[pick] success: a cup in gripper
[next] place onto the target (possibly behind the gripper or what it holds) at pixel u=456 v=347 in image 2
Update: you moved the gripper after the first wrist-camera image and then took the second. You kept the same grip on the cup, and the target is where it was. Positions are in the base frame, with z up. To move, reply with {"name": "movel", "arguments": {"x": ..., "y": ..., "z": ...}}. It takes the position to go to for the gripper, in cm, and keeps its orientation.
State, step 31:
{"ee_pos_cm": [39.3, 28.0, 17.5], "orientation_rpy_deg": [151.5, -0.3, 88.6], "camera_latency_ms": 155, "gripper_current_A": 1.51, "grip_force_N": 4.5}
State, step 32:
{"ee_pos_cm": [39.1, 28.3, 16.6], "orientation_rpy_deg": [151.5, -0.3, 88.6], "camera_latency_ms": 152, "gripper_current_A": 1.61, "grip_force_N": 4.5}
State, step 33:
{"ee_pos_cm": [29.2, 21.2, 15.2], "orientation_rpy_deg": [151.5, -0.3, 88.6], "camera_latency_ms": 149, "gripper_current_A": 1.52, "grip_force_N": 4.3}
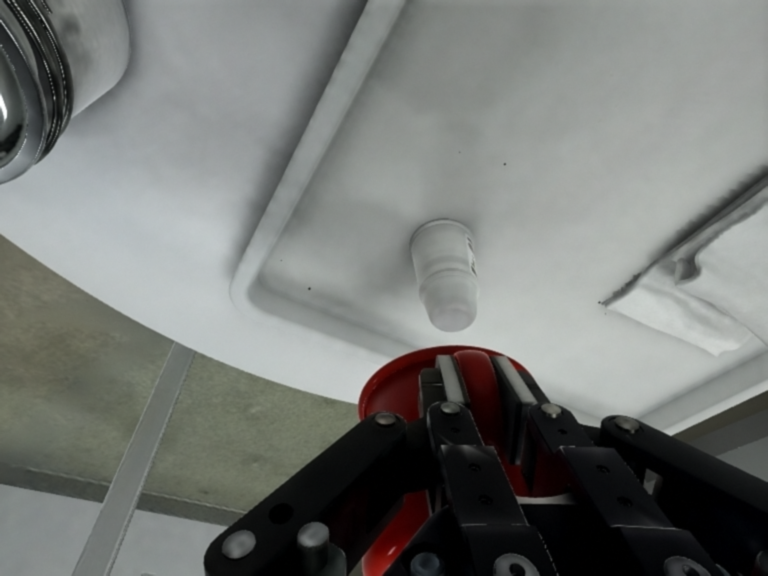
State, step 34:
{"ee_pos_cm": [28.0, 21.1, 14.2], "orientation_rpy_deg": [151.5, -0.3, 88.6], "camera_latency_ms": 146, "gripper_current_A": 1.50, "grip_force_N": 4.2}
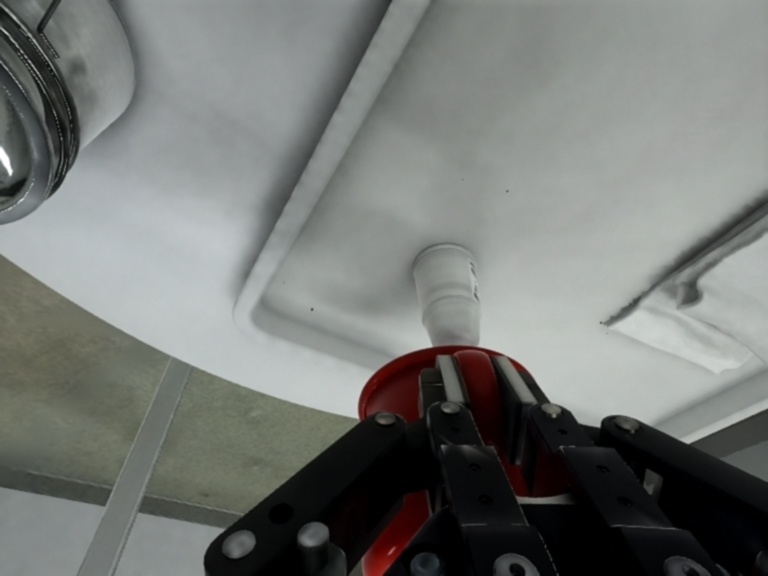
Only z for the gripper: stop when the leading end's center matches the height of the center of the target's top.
{"name": "movel", "arguments": {"x": 28.0, "y": 21.1, "z": 10.1}}

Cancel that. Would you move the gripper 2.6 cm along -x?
{"name": "movel", "arguments": {"x": 25.4, "y": 21.1, "z": 14.2}}
